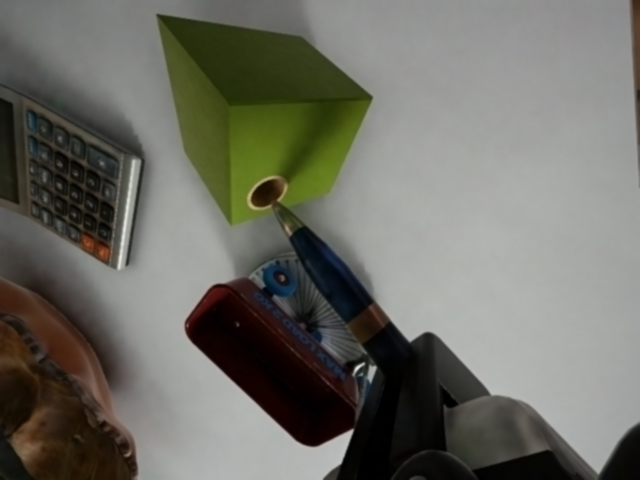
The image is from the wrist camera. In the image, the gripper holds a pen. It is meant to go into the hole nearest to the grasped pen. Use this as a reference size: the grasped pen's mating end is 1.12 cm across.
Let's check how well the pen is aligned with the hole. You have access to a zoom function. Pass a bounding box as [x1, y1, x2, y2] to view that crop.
[230, 160, 370, 300]
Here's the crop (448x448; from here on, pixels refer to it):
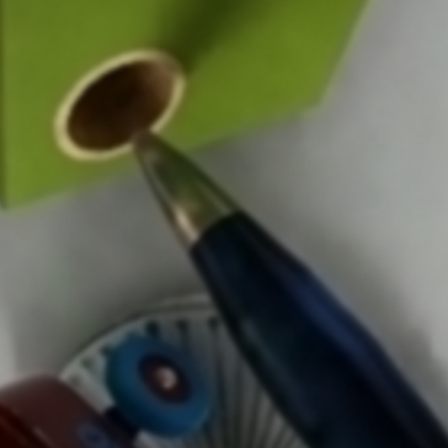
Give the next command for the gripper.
Shift the pen 2 mm nearer to the camera. Then push it straight in.
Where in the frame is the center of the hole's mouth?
(122, 108)
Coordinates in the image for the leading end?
(140, 136)
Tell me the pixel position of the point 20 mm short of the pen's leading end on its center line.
(249, 275)
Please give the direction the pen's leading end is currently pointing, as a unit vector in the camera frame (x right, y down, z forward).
[-0.60, -0.73, 0.32]
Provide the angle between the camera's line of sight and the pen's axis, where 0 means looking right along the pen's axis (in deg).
57
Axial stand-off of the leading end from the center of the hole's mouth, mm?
3 mm
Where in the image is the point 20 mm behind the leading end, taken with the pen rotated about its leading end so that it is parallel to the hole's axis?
(245, 278)
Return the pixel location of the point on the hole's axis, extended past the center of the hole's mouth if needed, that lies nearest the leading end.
(136, 127)
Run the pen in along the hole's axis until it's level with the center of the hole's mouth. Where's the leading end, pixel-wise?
(125, 116)
